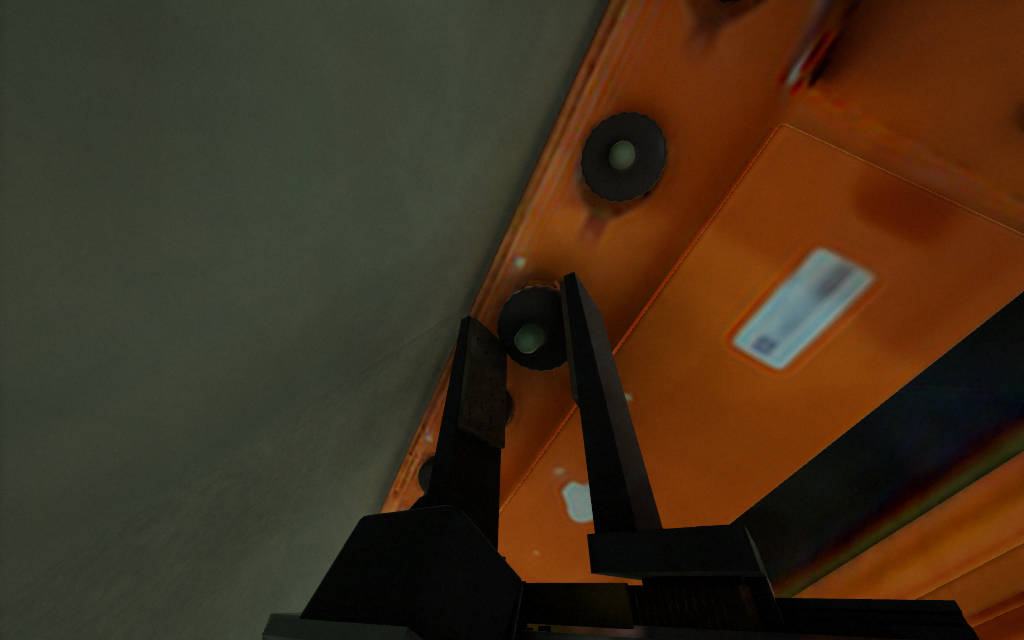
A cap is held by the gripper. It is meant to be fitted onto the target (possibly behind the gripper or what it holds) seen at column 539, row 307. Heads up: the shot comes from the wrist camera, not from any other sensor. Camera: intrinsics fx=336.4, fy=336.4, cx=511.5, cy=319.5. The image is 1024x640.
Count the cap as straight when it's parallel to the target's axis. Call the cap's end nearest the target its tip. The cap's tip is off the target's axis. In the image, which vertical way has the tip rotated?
Down

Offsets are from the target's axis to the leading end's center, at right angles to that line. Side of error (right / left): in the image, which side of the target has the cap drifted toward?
Right

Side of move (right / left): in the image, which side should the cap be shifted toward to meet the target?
Left

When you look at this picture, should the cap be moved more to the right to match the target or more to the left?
left

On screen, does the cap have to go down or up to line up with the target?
Down

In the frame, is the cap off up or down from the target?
up

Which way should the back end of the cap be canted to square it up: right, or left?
It should be canted right.

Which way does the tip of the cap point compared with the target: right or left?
Right

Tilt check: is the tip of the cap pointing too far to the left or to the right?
right
